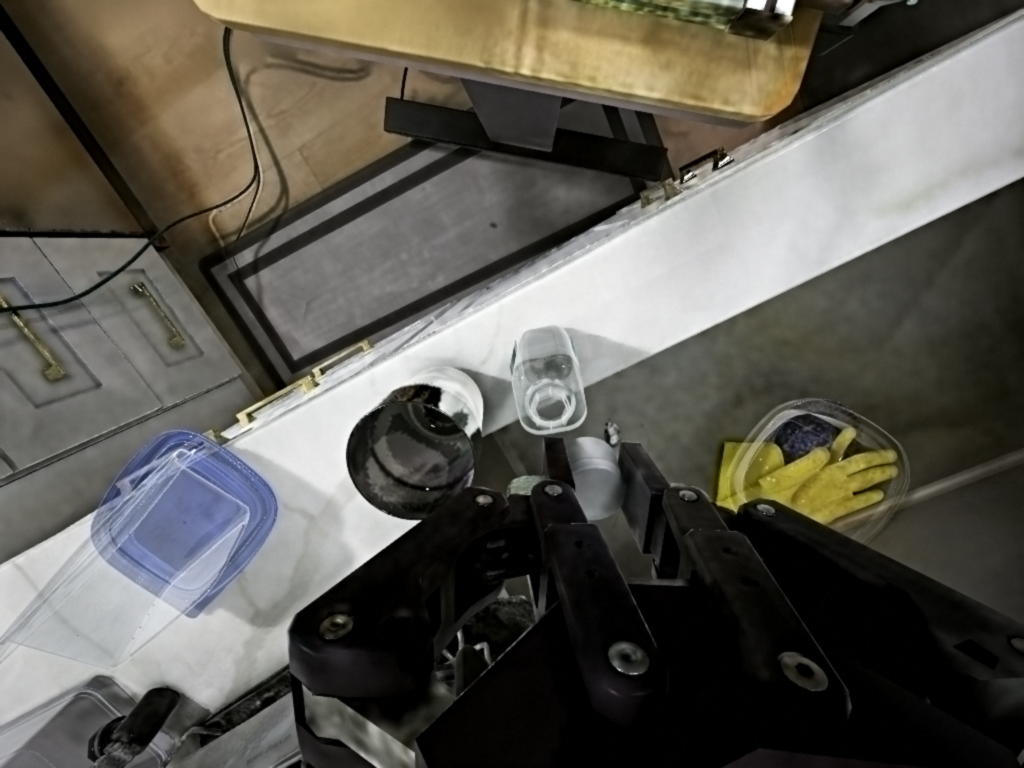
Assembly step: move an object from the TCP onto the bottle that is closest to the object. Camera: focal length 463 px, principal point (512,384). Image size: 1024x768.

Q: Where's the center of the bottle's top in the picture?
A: (550,412)
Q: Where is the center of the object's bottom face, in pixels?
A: (584,462)
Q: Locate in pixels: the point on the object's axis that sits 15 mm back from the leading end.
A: (590,488)
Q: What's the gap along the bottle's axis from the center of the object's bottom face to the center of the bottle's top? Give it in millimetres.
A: 38 mm
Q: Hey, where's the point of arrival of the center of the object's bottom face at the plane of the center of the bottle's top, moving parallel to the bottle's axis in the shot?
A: (576,424)
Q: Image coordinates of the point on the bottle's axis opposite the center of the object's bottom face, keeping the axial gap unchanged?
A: (554,448)
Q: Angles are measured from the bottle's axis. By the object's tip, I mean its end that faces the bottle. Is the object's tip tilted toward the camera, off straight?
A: Yes.
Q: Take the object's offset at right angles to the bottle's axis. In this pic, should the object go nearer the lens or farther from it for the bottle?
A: Nearer
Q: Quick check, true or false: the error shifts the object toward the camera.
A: False
